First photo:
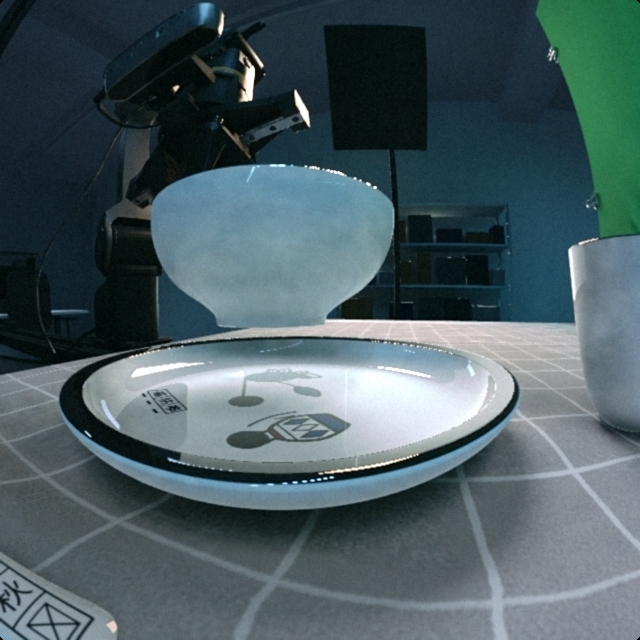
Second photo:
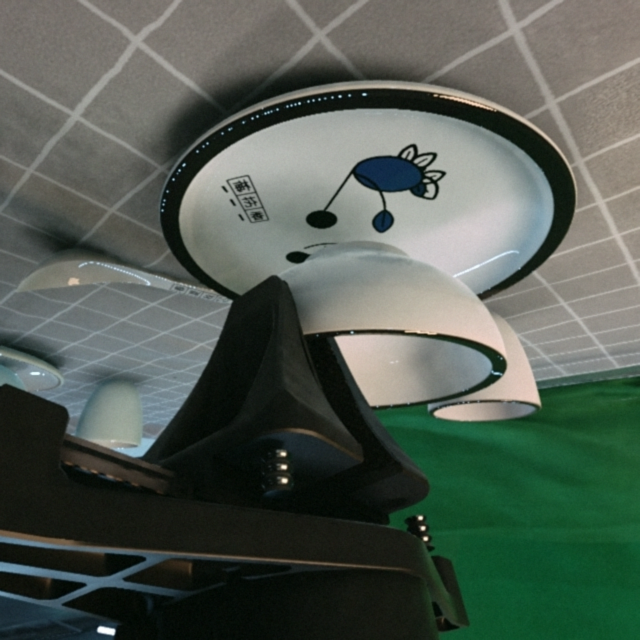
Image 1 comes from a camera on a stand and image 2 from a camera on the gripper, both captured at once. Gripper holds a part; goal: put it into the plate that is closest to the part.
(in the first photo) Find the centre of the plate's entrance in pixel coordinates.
[286, 361]

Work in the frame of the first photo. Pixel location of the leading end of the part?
[270, 324]

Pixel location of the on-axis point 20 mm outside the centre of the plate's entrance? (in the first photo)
[285, 316]

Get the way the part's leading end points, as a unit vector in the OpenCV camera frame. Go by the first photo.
[-0.01, 1.00, 0.04]

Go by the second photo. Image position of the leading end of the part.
[356, 270]

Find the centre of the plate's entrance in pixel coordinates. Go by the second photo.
[358, 253]

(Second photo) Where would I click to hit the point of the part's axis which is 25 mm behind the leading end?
[359, 320]

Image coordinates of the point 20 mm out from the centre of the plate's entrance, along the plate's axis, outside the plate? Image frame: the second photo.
[359, 289]

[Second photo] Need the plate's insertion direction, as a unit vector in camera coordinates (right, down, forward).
[0.01, -0.92, 0.38]

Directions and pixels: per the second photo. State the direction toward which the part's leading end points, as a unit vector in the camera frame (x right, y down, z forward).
[-0.01, -0.92, 0.40]

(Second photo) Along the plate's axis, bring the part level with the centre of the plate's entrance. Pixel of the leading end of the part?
[356, 240]

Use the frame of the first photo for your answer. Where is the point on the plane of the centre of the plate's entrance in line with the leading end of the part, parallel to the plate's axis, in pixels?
[271, 357]

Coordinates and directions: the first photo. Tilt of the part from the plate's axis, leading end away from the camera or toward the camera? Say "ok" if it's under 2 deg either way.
ok

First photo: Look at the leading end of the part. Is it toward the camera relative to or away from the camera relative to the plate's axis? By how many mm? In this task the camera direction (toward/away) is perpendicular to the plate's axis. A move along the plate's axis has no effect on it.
9.2 mm away

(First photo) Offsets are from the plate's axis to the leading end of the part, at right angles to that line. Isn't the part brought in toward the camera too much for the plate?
No

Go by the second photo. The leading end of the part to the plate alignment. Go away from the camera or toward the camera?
away

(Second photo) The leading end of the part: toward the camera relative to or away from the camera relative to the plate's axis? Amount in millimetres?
11.3 mm toward
